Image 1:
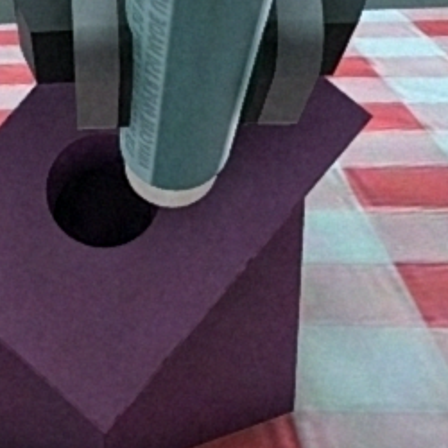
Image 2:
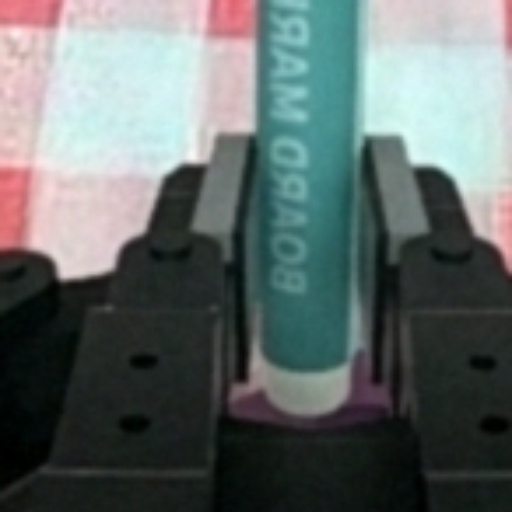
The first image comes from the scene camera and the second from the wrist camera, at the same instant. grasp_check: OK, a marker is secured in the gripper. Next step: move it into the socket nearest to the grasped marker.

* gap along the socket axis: 7 mm
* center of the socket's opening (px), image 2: [366, 426]

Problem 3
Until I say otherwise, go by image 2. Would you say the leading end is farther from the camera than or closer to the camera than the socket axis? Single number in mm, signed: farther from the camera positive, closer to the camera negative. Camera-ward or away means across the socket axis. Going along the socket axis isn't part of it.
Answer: -3

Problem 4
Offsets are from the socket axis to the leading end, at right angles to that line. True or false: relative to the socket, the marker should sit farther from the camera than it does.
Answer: True
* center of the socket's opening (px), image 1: [103, 190]
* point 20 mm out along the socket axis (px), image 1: [105, 169]
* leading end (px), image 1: [170, 166]
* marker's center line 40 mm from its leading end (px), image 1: [191, 34]
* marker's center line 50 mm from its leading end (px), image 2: [309, 116]
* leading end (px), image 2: [307, 393]

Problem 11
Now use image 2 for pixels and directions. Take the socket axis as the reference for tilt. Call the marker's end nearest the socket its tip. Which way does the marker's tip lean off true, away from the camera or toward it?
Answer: Away

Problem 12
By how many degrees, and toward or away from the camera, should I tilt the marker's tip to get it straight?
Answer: 13.5 degrees, toward the camera.
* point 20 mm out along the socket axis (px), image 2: [369, 317]
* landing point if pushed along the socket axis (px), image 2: [307, 431]

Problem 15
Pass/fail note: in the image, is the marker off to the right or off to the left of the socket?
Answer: Off to the left

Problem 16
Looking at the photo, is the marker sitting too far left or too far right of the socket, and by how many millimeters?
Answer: Too far left, 10 mm
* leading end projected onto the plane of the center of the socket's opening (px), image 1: [167, 174]
